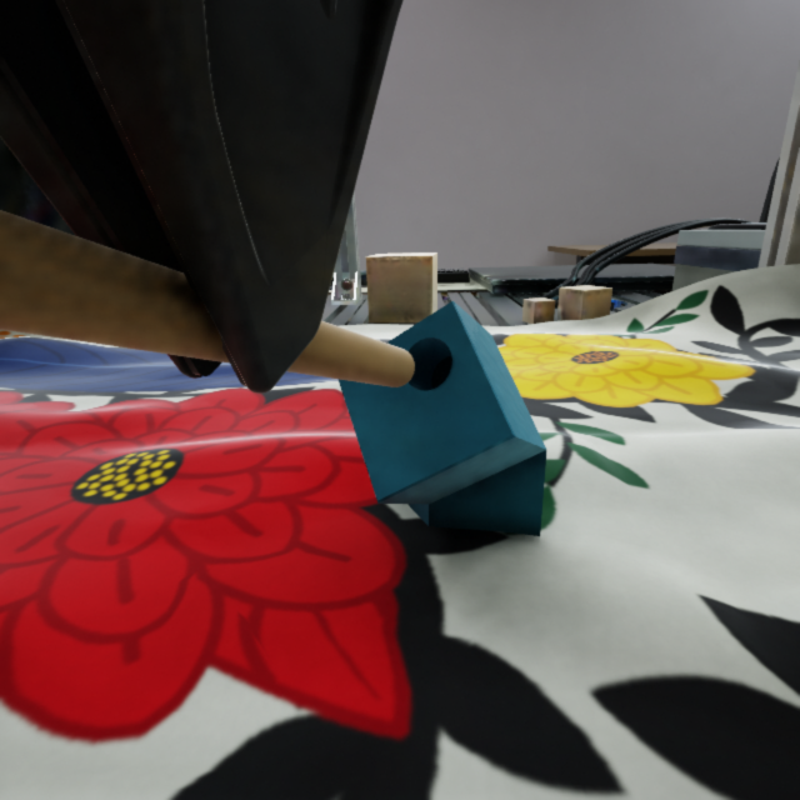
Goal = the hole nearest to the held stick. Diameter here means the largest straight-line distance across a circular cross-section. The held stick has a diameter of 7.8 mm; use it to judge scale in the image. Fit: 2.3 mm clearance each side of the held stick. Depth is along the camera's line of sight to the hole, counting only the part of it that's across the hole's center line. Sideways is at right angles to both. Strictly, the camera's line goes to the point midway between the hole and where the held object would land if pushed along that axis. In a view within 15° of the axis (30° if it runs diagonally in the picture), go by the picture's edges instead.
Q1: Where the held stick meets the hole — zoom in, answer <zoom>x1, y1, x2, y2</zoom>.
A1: <zoom>230, 270, 490, 530</zoom>
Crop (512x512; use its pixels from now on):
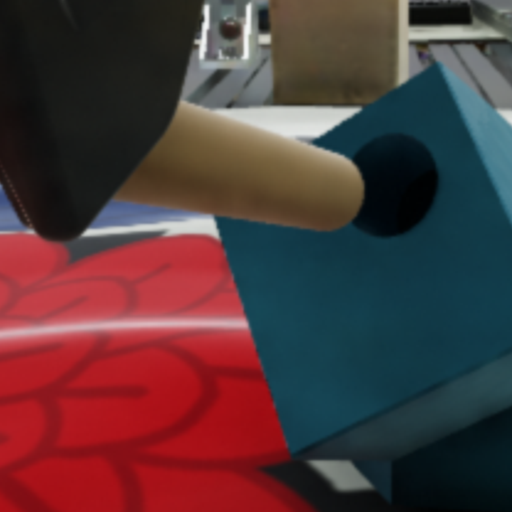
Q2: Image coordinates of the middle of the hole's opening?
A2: (388, 185)
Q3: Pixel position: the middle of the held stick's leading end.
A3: (330, 192)
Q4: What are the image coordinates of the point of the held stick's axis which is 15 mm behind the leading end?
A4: (262, 176)
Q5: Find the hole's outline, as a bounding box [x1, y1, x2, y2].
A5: [341, 133, 438, 237]
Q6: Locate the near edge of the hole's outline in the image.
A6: (431, 206)
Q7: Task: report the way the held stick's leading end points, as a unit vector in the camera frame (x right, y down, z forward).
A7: [0.38, 0.03, 0.92]
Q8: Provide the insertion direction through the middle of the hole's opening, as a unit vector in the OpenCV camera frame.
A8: [0.49, 0.19, 0.85]
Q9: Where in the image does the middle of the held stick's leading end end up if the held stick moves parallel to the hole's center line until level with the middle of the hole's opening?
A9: (396, 225)
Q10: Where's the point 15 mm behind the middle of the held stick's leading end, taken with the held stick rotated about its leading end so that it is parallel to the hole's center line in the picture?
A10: (244, 151)
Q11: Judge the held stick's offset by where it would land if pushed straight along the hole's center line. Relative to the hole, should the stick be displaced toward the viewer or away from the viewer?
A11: Away from the viewer
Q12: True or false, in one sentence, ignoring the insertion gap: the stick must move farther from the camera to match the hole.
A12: True, it must move farther from the camera.
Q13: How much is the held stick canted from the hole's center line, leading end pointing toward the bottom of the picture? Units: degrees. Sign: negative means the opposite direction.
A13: -4
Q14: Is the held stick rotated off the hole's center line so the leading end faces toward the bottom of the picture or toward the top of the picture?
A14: up
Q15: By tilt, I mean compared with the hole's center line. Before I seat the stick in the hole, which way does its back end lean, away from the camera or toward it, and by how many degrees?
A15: Toward the camera, by 11 degrees.
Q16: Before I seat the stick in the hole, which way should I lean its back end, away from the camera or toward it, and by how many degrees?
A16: Away from the camera, by 11 degrees.
